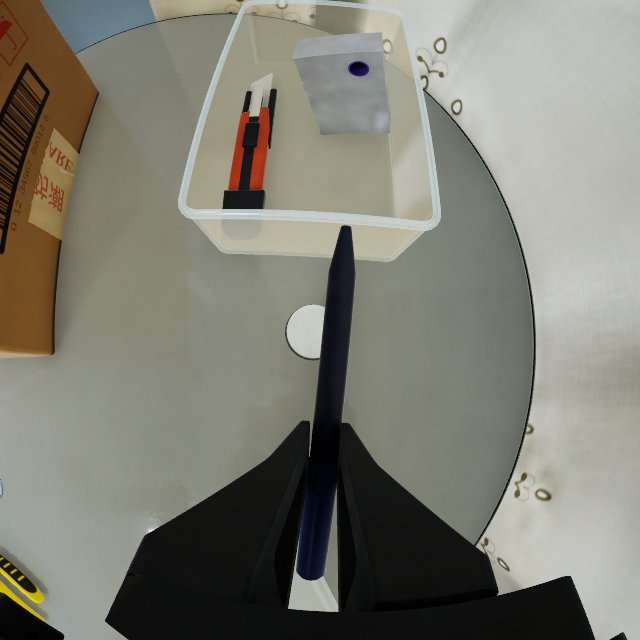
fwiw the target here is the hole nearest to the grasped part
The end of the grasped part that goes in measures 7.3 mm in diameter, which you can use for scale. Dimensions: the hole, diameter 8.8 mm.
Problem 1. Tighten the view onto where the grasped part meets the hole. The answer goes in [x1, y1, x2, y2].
[160, 40, 500, 380]
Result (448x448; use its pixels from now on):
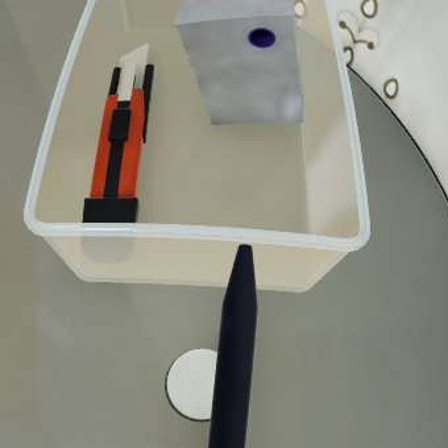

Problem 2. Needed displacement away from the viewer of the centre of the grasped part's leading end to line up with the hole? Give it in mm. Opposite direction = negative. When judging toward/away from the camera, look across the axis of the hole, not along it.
-4.1

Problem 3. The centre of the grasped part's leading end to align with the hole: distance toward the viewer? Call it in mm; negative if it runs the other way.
4.1

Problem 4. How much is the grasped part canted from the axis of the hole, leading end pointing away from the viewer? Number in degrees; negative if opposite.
-1
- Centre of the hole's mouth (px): x=261, y=38
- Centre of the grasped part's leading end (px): x=245, y=243
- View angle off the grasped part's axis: 66 deg
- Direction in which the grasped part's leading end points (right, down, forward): [0.10, -0.99, 0.12]
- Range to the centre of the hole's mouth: 17.6 cm
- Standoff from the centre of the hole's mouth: 87.4 mm
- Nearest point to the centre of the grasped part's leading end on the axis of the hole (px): x=246, y=237
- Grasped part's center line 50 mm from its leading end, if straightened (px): x=228, y=422
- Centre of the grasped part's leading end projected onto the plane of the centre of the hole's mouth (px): x=261, y=45
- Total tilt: 1 deg
